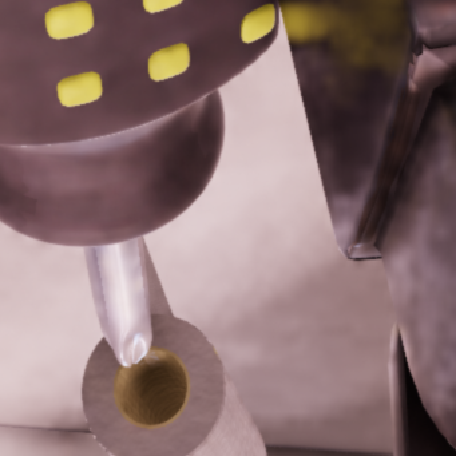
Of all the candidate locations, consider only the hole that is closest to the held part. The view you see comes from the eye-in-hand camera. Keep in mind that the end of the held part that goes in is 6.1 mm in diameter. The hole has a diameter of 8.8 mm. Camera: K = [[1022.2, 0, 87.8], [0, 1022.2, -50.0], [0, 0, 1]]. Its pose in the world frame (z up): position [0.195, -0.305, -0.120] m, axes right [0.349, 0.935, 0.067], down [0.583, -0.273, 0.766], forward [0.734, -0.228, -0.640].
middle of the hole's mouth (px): [151, 386]
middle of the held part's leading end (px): [130, 360]
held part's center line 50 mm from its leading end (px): [87, 86]
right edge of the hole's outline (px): [187, 383]
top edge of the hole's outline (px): [150, 349]
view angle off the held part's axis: 27 deg
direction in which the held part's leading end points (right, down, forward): [0.10, 0.74, 0.66]
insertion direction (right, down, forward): [0.26, 0.61, 0.75]
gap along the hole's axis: 6 mm
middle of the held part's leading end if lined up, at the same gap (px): [140, 371]
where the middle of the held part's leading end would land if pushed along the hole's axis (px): [142, 375]

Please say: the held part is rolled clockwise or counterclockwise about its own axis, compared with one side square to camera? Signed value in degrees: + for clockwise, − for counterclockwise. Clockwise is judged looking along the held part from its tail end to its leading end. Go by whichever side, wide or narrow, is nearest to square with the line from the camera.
-20

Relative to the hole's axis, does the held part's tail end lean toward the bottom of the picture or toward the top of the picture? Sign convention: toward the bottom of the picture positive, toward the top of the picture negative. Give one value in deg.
-9

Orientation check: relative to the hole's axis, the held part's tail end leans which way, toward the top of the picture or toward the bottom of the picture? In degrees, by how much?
up, 9 deg

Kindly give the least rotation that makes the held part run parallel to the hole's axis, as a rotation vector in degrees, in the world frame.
[1, 9, 10]

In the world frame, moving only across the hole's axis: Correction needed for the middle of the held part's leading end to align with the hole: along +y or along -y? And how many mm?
+y, 1 mm

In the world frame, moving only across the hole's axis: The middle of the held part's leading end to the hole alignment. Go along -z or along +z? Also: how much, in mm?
+z, 1 mm

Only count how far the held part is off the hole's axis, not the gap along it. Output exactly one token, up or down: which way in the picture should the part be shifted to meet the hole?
down

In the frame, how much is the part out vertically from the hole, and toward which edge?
1 mm, toward the top edge

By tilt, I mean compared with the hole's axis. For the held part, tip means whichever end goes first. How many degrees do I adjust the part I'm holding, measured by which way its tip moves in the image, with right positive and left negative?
9°

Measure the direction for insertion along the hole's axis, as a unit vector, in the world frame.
[1.00, -0.09, 0.00]
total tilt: 13 deg
